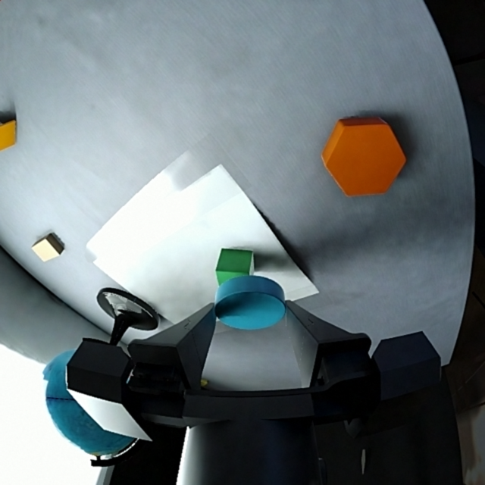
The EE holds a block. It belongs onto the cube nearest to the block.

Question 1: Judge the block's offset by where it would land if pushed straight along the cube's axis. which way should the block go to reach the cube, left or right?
left
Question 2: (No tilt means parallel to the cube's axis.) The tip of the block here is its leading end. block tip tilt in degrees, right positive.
-6.8
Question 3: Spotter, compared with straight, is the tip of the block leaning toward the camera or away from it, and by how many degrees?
Away from the camera, 2.0°
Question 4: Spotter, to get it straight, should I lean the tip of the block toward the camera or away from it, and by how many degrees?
Toward the camera, 2.0°
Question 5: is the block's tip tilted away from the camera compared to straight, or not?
yes
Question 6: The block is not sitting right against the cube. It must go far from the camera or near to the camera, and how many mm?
Far from the camera, by 4.2 mm.
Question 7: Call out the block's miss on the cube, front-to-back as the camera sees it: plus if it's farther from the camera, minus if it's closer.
-4.2 mm
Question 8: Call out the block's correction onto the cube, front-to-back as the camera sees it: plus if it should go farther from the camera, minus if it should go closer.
+4.2 mm
